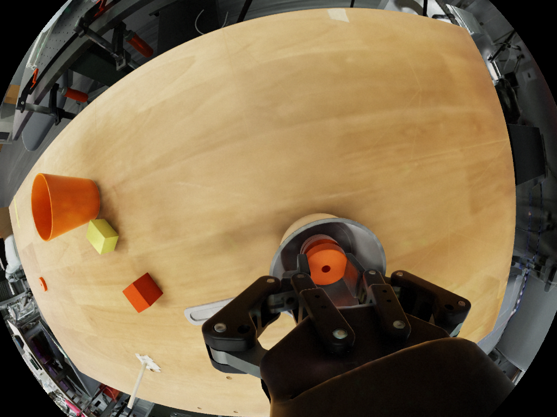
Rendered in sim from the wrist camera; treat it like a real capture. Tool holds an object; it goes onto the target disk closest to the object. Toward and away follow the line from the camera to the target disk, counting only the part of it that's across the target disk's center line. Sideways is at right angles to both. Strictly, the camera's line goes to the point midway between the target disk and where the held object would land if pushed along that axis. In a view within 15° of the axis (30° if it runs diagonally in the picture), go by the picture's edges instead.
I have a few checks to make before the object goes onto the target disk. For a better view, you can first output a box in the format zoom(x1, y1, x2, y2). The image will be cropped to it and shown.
zoom(270, 210, 370, 310)
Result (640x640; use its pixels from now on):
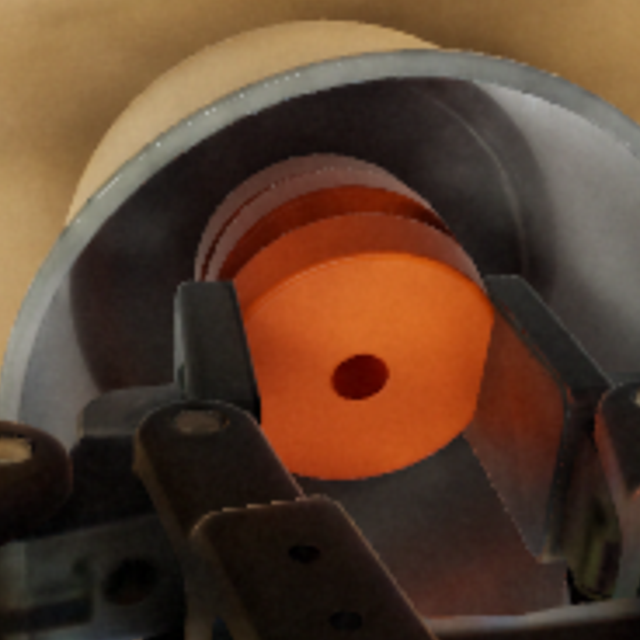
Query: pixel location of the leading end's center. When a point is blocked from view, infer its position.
(350, 329)
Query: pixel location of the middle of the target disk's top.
(344, 317)
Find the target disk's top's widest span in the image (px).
272 px
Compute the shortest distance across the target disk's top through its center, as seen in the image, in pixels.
243 px
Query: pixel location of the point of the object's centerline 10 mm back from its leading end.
(362, 375)
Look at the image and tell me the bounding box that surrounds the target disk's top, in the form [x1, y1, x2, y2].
[210, 188, 474, 436]
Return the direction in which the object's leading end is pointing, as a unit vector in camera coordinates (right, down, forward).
[0.03, -0.36, 0.93]
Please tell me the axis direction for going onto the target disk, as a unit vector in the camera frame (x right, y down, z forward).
[0.03, -0.13, 0.99]
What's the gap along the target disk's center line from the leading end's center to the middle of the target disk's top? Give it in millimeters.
4.7 mm
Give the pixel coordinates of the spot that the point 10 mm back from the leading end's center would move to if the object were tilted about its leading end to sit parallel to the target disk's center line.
(364, 359)
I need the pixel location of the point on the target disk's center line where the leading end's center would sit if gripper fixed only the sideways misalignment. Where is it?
(350, 330)
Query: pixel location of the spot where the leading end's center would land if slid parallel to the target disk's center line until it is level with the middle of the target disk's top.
(343, 316)
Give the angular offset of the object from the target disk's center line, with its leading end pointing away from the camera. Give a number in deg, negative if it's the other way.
-12
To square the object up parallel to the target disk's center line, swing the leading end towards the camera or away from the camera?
away
